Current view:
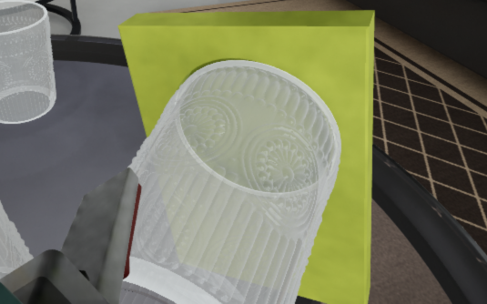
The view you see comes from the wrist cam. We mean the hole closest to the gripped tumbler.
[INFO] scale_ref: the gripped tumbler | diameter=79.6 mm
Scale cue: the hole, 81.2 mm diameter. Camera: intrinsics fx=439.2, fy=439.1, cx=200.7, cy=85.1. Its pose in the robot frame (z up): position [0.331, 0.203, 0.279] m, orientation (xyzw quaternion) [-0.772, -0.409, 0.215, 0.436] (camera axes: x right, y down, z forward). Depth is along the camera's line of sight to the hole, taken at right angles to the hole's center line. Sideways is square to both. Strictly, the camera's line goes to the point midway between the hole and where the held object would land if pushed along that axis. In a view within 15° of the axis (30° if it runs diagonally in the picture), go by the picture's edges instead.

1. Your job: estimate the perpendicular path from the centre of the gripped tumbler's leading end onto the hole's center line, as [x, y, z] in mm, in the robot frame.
[-5.0, -2.9, -8.2]
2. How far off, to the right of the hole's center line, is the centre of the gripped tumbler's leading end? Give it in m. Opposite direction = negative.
0.0027
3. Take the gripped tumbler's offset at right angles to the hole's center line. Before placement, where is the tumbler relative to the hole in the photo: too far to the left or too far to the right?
It's too far to the right.
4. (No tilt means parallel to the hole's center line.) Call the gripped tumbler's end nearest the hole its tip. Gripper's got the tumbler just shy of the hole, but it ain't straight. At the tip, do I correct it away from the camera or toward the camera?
Away
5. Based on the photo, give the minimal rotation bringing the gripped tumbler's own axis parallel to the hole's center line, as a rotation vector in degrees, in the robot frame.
[-4, -2, -2]
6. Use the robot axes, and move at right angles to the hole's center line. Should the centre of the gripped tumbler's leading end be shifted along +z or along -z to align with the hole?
-z
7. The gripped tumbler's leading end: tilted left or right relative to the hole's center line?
Left
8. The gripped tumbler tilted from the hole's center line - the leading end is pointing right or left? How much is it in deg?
4° left
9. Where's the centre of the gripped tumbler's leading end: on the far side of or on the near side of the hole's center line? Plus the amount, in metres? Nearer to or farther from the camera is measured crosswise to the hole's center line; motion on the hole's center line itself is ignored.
0.0096 m to the near side
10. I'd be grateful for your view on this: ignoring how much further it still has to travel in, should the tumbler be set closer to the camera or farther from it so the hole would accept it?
farther
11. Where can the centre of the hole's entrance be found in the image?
[245, 133]
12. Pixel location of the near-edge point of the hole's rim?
[282, 72]
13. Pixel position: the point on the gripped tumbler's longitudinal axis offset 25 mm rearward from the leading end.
[235, 170]
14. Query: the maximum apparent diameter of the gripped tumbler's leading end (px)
174
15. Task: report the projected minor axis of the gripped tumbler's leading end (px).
125
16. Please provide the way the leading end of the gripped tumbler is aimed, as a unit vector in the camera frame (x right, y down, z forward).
[0.38, -0.54, 0.75]
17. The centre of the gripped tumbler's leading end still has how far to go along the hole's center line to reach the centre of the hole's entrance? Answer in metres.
0.0082 m
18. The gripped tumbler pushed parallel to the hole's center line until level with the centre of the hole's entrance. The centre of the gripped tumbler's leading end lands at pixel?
[258, 123]
